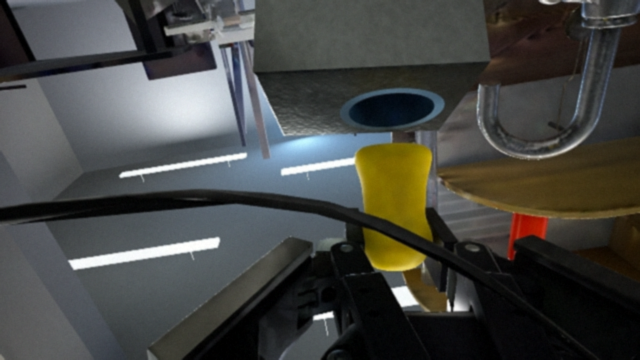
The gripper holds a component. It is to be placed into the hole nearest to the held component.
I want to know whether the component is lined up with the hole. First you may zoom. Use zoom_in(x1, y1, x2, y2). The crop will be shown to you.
zoom_in(230, 40, 480, 290)
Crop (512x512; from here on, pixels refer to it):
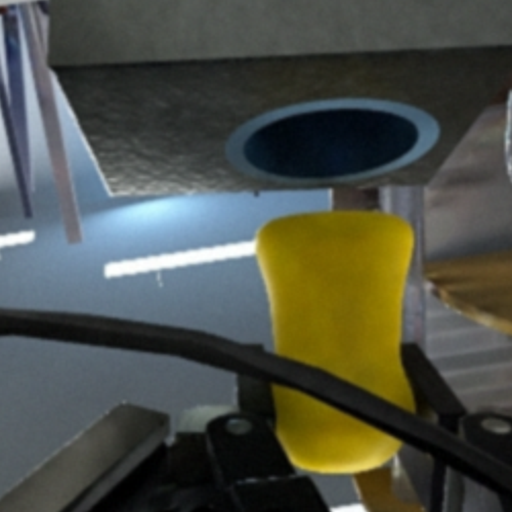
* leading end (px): (331,225)
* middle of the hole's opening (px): (328,147)
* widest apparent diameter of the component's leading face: 156 px
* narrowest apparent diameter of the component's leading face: 30 px
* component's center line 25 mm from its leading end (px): (334,341)
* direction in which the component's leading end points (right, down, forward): [0.00, -0.99, 0.12]
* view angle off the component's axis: 79°
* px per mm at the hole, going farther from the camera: 2.0
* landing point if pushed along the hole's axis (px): (328,176)
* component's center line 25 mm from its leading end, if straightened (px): (338,340)

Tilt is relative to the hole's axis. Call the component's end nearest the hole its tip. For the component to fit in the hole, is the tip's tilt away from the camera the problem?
No

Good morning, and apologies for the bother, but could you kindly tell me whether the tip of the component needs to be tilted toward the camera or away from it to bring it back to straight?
Away

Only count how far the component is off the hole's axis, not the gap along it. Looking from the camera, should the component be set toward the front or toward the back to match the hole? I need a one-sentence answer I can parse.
It should be set toward the front.

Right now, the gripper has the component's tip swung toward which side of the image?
Right
